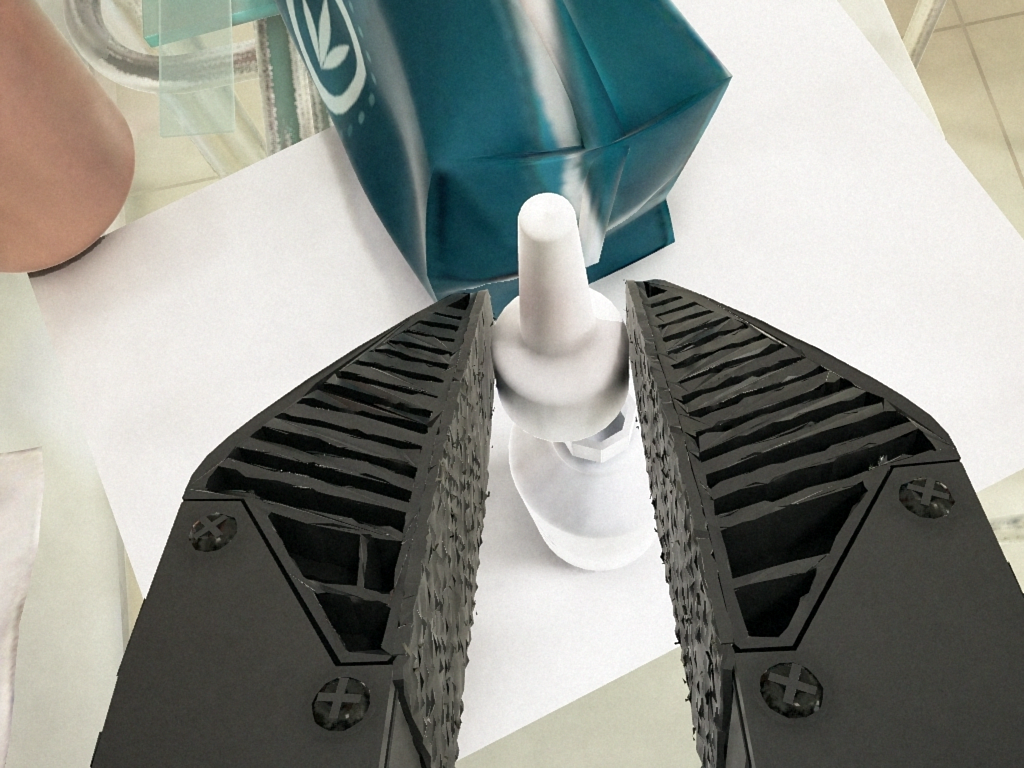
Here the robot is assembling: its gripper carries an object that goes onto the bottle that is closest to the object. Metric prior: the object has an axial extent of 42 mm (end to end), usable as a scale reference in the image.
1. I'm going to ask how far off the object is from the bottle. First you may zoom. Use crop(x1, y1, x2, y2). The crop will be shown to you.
crop(340, 140, 820, 620)
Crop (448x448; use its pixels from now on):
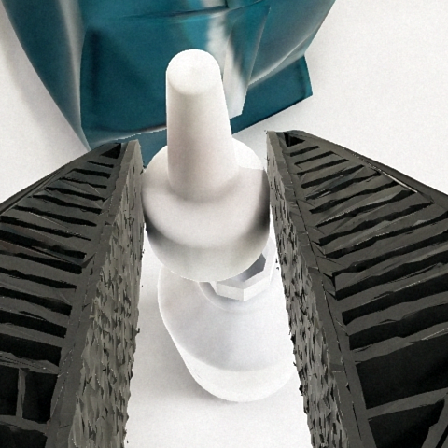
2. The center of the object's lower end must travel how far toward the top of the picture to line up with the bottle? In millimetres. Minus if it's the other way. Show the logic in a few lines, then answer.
Leading end at [208, 227], bottle at [238, 252]
Gap along the axis ≈ 29.8 mm
Pushed straight on, it lands at [214, 271]
Its miss has a component of 18.3 px toward the bottom of the picture
Scale that way ≈ 5.02 px/mm
Offset = 18.3 / 5.02 = 3.6 mm
Answer: 3.6
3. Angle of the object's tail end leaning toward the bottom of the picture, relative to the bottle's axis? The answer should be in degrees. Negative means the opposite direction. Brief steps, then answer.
Leading end at [208, 227]
30 mm back along its center line: [198, 125]
If it were straight, that would be at [198, 160]
The difference has a component of 35.9 px toward the top of the picture
At about 7.39 px/mm, that's 35.9 / 7.39 = 4.9 mm
Its tail end leans asin(4.9 / 30) = 9° that way, so its leading end points toward the bottom of the picture
Answer: -9
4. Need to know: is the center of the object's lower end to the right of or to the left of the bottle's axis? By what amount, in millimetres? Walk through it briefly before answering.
Leading end at [208, 227], bottle at [238, 252]
Gap along the axis ≈ 29.8 mm
Pushed straight on, it lands at [214, 271]
Its miss has a component of 24.5 px left
Scale that way ≈ 5.18 px/mm
Offset = 24.5 / 5.18 = 4.7 mm
Answer: left, 4.7 mm
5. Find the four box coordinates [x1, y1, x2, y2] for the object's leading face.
[148, 174, 269, 284]
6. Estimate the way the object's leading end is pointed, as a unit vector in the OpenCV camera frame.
[0.09, 0.43, 0.90]
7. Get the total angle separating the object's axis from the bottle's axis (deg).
9°
